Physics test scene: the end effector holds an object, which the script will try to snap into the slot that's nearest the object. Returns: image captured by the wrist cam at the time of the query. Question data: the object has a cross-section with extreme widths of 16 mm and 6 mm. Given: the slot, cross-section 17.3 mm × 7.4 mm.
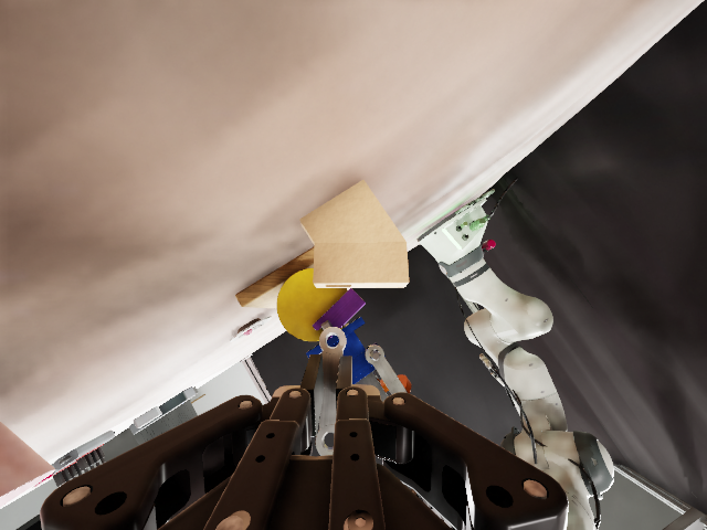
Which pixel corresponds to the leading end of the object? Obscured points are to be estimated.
[333, 327]

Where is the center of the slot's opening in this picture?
[338, 285]

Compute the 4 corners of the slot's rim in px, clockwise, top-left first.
[324, 284], [351, 284], [351, 286], [325, 287]

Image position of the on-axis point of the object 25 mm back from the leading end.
[332, 371]

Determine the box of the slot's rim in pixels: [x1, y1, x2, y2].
[324, 284, 351, 287]

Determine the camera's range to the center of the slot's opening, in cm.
18.3 cm

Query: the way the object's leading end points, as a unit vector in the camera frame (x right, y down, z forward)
[0.00, -0.93, 0.35]

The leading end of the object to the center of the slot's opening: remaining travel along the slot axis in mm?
26.7 mm

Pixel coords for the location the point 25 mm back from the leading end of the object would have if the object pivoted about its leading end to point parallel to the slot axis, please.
[332, 371]

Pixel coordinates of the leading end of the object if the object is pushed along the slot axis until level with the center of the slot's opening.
[333, 284]

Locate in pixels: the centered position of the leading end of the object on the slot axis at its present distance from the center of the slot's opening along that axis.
[337, 327]

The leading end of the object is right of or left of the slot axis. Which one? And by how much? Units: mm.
2.8 mm left

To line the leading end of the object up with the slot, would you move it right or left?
right

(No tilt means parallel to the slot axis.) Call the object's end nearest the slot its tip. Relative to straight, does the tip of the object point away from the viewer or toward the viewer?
away

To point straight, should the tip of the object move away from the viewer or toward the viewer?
toward

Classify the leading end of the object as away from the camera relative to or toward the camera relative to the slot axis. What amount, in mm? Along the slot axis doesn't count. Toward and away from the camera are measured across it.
Can't tell exactly from this view: probably between 10.0 mm toward and 5.0 mm away. I'd look again from closer, or from another side.

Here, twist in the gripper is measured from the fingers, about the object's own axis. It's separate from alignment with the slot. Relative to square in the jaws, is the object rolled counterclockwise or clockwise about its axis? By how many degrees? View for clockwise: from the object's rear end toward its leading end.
0 deg

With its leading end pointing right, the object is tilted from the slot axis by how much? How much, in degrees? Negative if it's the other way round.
0
